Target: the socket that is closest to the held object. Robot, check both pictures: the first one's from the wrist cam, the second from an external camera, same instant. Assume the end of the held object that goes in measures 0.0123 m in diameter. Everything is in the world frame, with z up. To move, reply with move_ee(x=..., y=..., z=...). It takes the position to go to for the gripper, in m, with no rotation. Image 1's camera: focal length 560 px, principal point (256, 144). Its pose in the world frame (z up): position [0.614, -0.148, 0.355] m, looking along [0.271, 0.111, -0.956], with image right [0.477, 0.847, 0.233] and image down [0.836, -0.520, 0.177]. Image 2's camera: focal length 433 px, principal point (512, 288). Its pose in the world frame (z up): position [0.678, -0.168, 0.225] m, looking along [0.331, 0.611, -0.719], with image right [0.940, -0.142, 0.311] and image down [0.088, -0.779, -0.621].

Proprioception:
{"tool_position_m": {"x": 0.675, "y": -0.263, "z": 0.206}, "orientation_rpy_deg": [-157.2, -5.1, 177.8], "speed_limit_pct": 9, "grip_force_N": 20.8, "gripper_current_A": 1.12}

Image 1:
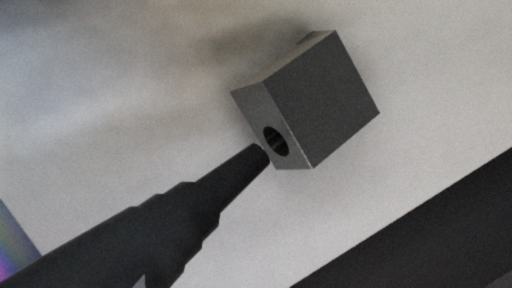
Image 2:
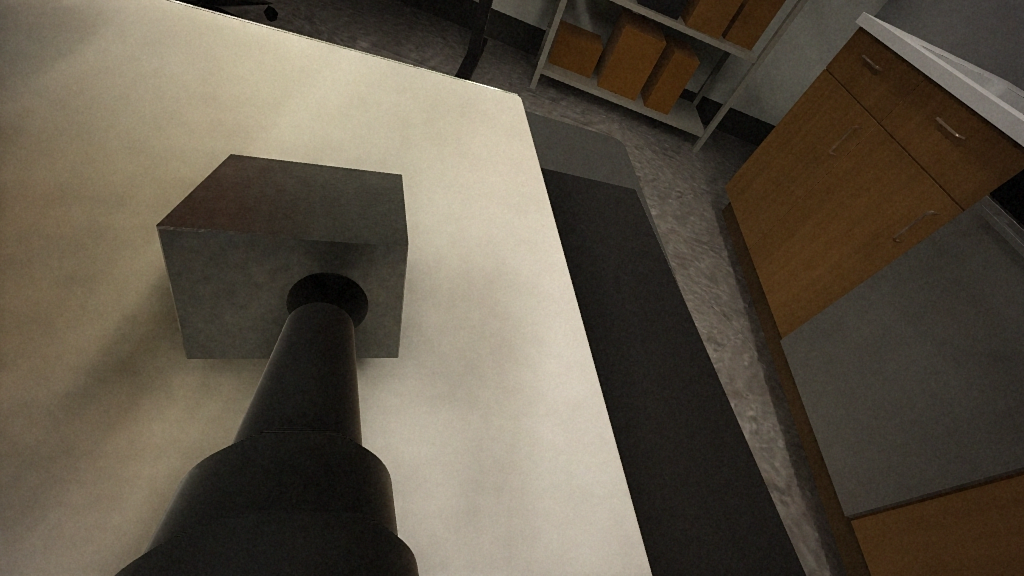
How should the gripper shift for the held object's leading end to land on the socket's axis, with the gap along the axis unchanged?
move_ee(x=0.675, y=-0.264, z=0.204)
